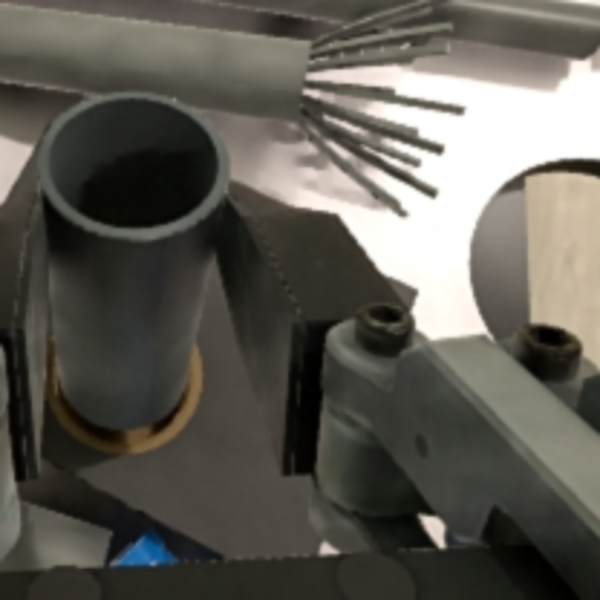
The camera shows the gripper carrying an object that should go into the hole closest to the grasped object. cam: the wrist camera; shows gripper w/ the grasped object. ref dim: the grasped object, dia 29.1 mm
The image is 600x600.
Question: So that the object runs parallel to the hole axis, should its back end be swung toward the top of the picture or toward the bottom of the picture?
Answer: down
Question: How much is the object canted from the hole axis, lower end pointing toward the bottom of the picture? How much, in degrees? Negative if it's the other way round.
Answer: 17
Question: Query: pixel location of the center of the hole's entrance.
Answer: x=122, y=371
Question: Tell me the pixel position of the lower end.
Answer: x=122, y=367
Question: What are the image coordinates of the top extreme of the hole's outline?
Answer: x=121, y=302
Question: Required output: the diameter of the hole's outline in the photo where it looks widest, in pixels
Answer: 141 px
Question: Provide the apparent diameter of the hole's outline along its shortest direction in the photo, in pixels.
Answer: 138 px
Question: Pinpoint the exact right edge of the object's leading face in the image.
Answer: x=187, y=367
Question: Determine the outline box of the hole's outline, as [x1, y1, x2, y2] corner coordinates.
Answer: [53, 302, 192, 443]
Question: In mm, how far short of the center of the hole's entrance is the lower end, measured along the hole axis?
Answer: Unclear when looking along the axis: about 1 to 21 mm. A look from the side would settle it.
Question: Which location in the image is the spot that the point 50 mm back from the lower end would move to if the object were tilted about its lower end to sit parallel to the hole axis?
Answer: x=129, y=325
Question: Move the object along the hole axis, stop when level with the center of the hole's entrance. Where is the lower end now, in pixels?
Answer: x=121, y=372
